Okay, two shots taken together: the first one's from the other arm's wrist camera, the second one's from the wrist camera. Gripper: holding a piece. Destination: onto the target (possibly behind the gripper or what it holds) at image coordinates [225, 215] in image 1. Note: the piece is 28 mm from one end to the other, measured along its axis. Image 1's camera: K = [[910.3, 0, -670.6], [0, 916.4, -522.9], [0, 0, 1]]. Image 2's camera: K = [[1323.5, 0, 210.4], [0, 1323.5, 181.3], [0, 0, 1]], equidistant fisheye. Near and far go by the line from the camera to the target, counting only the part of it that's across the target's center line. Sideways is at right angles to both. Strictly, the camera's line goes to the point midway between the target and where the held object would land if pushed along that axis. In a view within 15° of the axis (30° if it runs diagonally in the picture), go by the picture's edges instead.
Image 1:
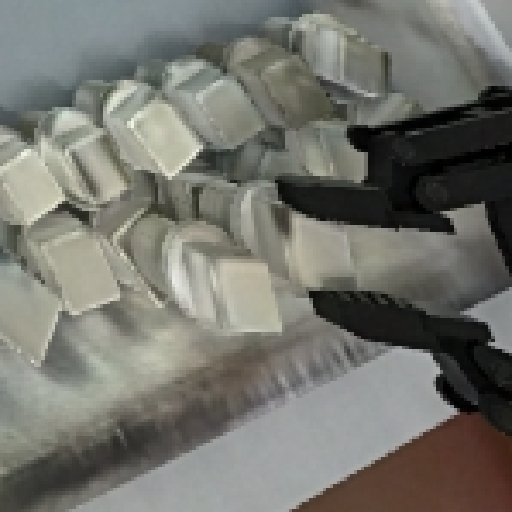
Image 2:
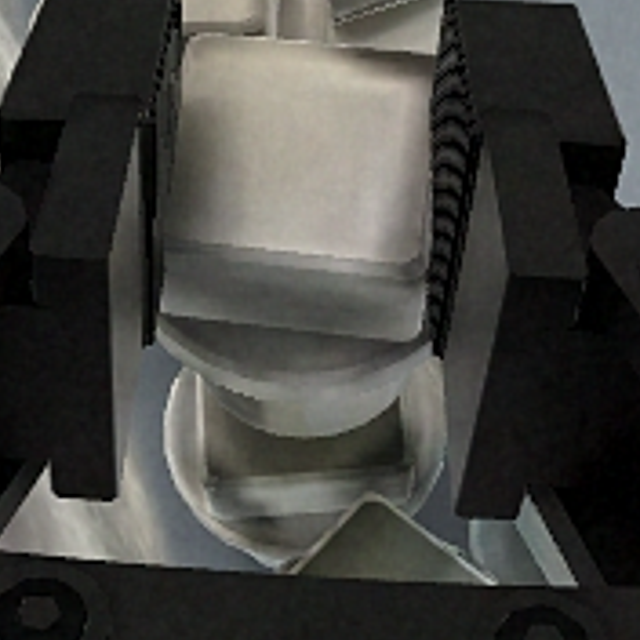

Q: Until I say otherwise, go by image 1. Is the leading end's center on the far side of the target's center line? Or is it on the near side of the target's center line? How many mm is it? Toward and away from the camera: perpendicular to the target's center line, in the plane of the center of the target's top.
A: 2 mm to the near side
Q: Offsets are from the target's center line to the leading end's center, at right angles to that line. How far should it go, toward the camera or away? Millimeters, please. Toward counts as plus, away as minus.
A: -2 mm
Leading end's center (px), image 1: (228, 217)
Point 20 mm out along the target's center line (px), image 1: (288, 241)
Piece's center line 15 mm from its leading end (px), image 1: (274, 234)
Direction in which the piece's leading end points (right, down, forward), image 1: [-0.03, 0.39, 0.92]
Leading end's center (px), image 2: (306, 339)
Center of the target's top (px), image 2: (300, 380)
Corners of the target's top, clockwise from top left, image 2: (193, 298), (393, 281), (415, 466), (200, 484)
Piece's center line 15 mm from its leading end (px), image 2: (303, 246)
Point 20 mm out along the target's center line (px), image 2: (288, 262)
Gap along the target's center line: 4 mm
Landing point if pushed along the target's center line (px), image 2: (308, 357)
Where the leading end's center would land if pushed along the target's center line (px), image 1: (218, 213)
